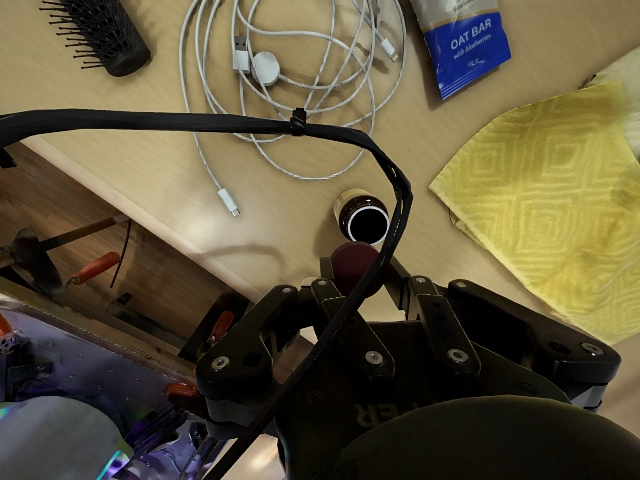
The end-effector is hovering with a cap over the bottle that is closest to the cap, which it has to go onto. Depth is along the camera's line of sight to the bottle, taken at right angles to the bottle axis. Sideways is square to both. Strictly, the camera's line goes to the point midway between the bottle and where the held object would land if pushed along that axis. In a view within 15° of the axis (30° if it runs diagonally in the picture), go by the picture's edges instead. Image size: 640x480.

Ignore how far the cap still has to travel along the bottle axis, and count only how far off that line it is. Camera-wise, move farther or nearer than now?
Nearer

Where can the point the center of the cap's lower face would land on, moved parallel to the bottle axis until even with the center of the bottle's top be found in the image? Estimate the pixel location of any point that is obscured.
[349, 251]

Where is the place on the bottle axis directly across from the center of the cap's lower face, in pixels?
[379, 240]

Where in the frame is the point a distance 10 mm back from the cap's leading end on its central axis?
[357, 273]

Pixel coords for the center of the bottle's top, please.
[368, 227]

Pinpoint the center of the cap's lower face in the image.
[355, 268]

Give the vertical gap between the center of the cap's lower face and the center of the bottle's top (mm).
34.4

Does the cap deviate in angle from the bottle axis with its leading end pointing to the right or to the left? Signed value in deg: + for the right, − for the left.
-4

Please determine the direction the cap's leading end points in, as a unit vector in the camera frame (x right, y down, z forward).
[-0.03, -0.21, 0.98]

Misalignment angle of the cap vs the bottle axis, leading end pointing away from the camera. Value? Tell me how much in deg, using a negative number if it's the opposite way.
6

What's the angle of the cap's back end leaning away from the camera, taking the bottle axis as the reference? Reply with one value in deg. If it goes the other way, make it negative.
-6

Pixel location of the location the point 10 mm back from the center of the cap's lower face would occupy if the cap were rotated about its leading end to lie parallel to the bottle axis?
[357, 274]
